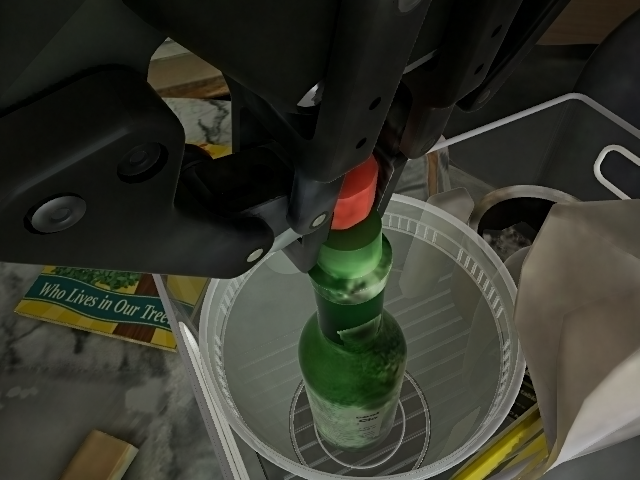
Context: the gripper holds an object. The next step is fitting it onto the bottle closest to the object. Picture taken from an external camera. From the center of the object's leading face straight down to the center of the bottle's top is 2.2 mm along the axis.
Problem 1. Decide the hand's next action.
Swing the object's back end 4 degrees left and 5 degrees farther from the camera, pivoting on its lower end. Move the object 3.3 mm right and 8.3 mm closer to the camera. Then slide it straight on.
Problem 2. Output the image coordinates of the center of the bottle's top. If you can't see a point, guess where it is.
(346, 222)
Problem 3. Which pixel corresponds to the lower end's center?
(333, 197)
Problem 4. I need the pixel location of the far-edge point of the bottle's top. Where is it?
(344, 196)
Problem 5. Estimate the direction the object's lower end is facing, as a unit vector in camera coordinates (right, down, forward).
[0.01, 0.53, 0.85]
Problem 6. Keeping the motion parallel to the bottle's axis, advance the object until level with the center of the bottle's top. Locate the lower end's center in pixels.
(334, 202)
